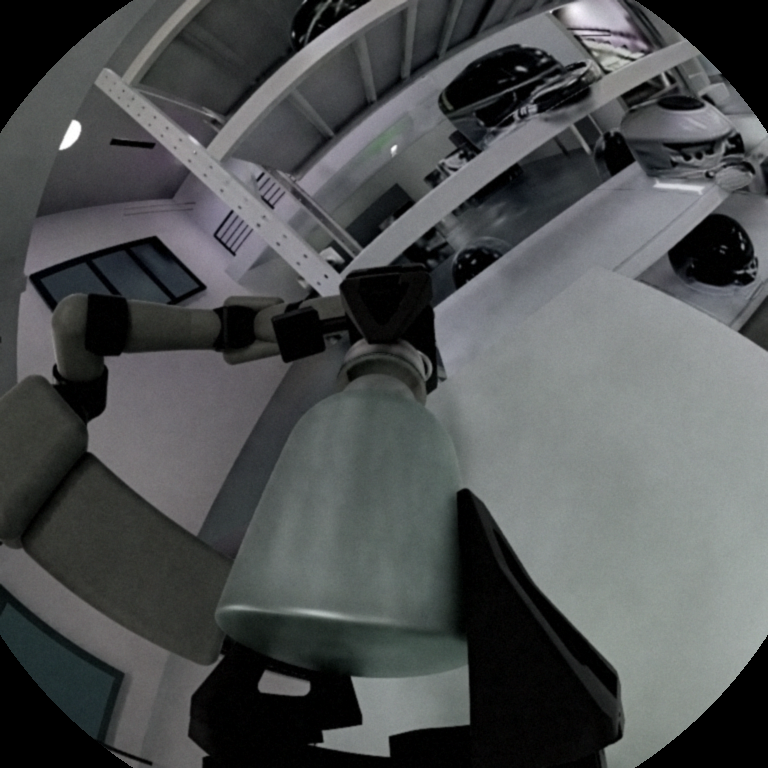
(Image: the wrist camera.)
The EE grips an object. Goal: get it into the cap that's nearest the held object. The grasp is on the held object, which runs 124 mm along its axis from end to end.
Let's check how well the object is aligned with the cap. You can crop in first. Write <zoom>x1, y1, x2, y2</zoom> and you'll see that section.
<zoom>150, 348, 570, 768</zoom>
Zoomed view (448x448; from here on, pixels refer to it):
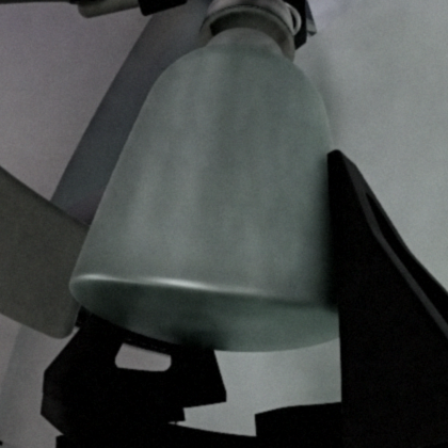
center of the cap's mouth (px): [245, 51]
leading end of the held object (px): [242, 65]
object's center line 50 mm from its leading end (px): [234, 135]
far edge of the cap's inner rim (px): [240, 86]
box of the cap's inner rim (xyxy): [200, 11, 290, 86]
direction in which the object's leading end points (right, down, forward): [0.05, -0.47, 0.88]
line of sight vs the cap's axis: 34.2 deg
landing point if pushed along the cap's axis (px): [244, 56]
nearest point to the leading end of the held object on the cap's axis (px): [244, 59]
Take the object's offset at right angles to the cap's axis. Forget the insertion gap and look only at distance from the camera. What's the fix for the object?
Move it toward the camera.
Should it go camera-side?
Yes.
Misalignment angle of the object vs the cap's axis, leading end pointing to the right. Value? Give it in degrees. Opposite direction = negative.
-0.2
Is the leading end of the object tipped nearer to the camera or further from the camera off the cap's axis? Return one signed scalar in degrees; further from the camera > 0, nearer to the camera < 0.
3.5
